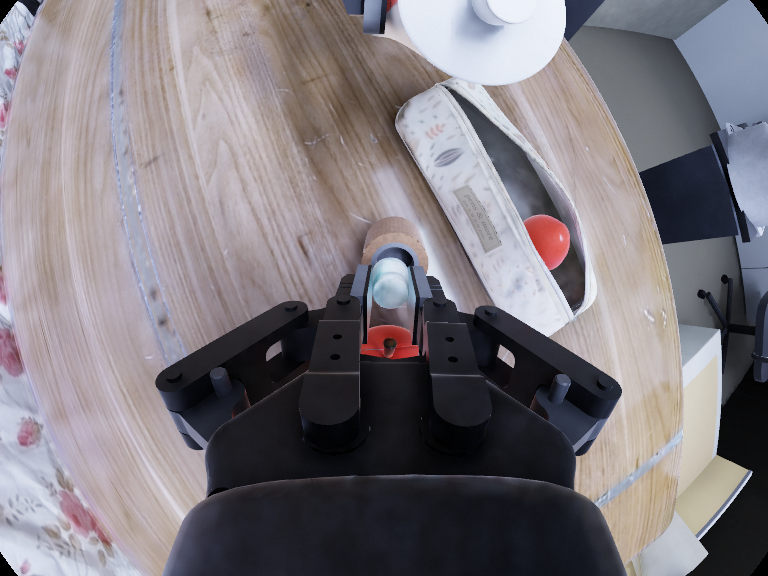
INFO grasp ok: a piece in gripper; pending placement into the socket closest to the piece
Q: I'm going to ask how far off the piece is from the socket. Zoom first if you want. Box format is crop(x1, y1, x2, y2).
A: crop(340, 210, 440, 310)
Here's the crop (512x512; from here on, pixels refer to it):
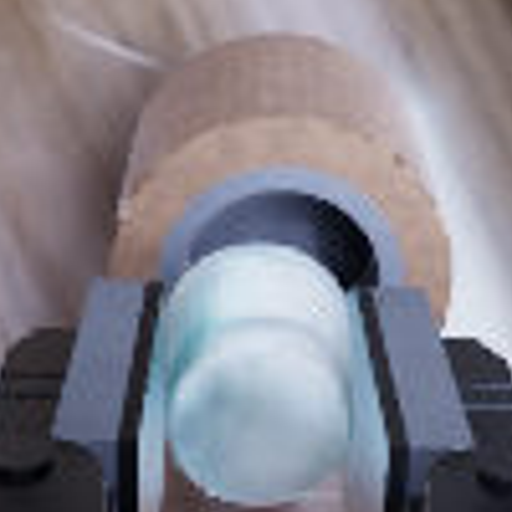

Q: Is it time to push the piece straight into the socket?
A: No. Shift the piece 2 mm right and 3 mm towards the camera. Then slide it straight in.

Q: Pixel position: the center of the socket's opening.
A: (281, 283)

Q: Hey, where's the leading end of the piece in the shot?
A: (257, 331)

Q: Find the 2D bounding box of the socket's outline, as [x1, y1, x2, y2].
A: [181, 190, 380, 372]

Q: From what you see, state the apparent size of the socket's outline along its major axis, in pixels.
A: 199 px

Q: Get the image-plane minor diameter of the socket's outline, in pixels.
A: 182 px

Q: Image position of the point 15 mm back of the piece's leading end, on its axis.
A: (258, 402)

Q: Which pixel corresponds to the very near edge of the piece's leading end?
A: (256, 243)

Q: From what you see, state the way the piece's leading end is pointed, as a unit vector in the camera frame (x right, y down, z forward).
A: [0.01, -0.46, 0.89]

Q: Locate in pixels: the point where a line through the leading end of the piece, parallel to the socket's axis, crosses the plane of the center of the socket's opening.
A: (257, 312)

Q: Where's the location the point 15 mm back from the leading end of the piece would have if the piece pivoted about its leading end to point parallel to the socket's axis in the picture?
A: (257, 402)
